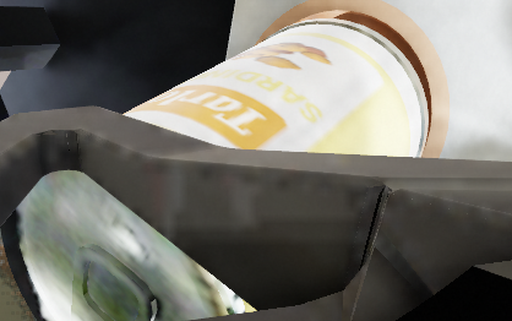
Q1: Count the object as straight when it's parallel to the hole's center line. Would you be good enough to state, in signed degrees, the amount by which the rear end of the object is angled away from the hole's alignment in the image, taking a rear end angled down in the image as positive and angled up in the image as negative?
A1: +11°
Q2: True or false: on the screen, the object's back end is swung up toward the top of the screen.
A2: False
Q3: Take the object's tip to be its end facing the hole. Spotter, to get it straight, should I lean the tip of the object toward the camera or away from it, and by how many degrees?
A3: Toward the camera, 3°
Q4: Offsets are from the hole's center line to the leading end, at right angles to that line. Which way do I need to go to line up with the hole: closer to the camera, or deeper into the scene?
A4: Deeper into the scene.
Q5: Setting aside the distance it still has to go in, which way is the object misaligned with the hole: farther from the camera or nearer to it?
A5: Nearer
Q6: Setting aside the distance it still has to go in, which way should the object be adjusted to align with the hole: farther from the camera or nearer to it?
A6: Farther
